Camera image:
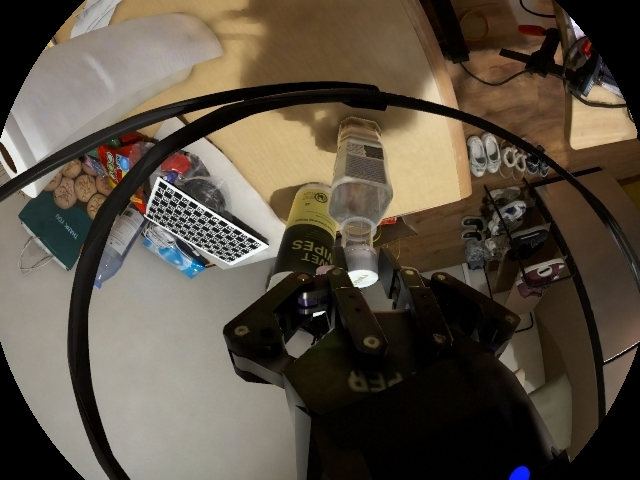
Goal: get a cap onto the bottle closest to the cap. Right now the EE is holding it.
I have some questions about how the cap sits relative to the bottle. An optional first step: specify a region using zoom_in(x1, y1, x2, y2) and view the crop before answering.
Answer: zoom_in(310, 210, 410, 310)
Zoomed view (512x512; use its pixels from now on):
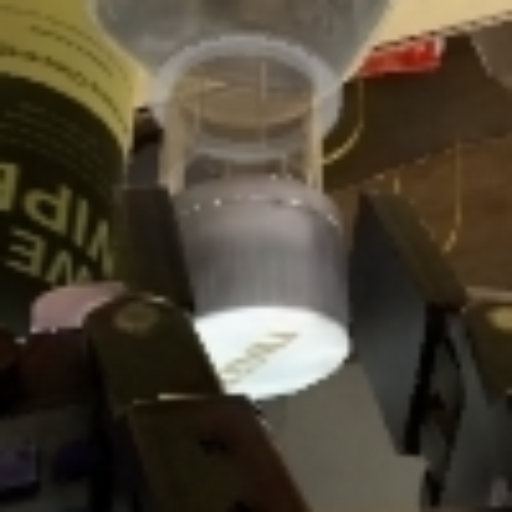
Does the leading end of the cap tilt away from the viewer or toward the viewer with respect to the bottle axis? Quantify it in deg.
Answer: 2 degrees toward
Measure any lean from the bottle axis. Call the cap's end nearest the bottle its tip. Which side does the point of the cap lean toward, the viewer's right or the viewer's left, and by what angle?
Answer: The viewer's left, 8°
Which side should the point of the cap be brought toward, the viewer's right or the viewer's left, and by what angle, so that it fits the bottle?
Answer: The viewer's right, 8°
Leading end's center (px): [239, 235]
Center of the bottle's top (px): [241, 196]
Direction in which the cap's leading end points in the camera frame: [0.00, -0.79, 0.61]
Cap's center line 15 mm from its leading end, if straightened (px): [235, 317]
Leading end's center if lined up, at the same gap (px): [239, 236]
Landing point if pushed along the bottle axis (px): [241, 195]
